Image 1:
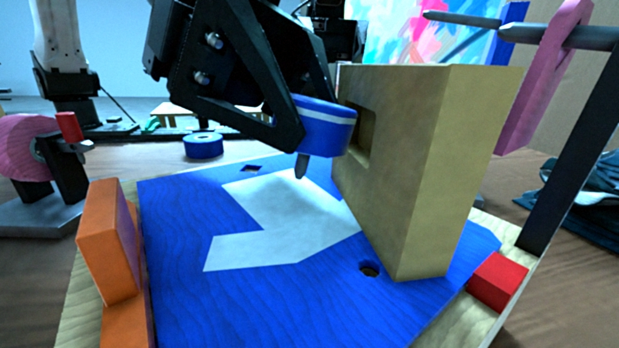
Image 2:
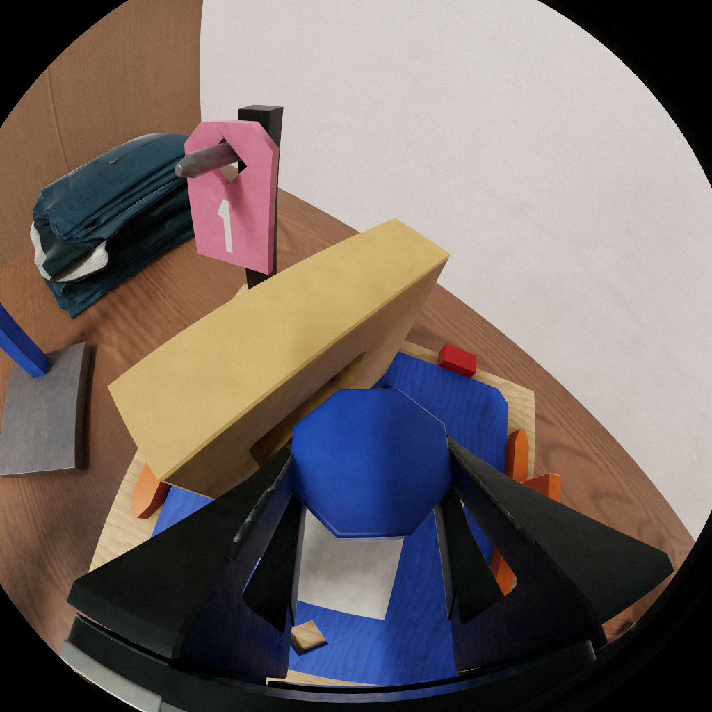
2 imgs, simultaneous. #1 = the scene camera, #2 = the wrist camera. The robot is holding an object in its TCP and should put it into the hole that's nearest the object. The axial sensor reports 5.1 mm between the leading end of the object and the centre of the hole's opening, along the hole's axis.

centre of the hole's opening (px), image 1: (355, 131)
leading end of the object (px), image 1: (347, 131)
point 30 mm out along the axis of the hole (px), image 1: (305, 131)
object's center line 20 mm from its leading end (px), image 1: (315, 124)
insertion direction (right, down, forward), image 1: [0.98, -0.04, 0.18]
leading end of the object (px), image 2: (320, 423)
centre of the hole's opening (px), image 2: (309, 413)
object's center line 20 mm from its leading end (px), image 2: (364, 464)
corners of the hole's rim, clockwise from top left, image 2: (247, 449), (366, 348), (350, 389), (260, 468)
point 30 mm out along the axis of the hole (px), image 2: (376, 475)
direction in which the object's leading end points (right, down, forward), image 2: [-0.72, -0.55, 0.43]
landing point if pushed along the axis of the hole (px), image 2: (309, 413)
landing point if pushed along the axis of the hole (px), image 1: (355, 131)
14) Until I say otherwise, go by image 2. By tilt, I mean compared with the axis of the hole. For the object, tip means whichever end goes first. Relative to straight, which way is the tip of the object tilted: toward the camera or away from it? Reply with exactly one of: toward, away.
away
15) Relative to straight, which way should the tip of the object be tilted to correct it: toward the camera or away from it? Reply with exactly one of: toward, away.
toward
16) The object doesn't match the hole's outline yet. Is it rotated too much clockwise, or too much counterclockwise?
It's rotated too much counterclockwise.
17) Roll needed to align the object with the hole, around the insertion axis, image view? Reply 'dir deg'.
cw 3
